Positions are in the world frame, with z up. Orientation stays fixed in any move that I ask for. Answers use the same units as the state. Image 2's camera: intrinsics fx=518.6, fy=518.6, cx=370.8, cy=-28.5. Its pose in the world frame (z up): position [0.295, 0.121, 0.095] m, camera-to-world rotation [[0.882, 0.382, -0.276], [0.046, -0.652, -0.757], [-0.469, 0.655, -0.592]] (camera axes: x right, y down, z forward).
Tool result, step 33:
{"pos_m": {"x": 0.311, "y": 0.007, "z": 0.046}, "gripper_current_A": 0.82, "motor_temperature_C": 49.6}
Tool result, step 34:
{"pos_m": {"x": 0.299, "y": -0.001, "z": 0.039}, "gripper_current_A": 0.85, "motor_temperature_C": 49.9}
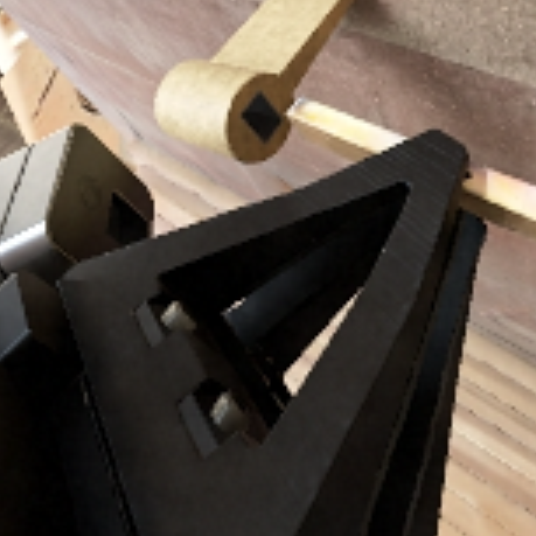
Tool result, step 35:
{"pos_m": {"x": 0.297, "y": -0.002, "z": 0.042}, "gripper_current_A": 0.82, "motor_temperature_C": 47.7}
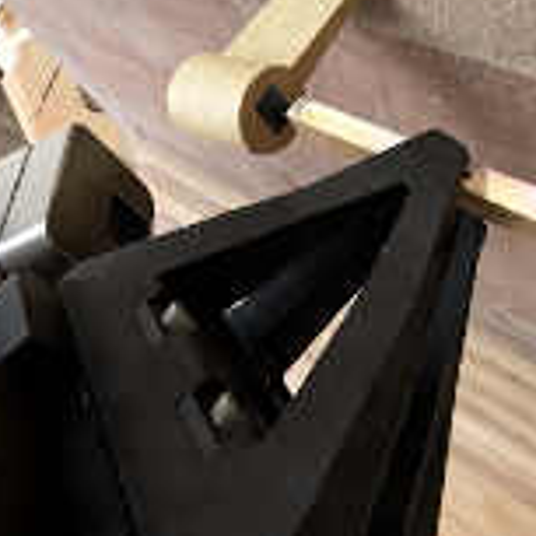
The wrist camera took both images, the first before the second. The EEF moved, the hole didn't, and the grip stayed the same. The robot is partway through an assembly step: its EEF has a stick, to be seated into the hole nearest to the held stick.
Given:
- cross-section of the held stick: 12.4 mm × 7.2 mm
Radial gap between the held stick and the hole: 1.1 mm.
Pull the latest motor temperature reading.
47.7 C
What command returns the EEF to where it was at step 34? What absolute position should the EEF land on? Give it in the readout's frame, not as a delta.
{"x": 0.299, "y": -0.001, "z": 0.039}
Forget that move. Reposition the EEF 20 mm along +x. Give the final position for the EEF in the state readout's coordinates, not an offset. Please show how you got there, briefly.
Now at {"x": 0.297, "y": -0.002, "z": 0.042}
Move by {"x": 0.020, "y": 0.000, "z": 0.000}
x: 0.297 + 0.020 = 0.317
y: -0.002 + 0.000 = -0.002
z: 0.042 + 0.000 = 0.042
Final answer: {"x": 0.317, "y": -0.002, "z": 0.042}
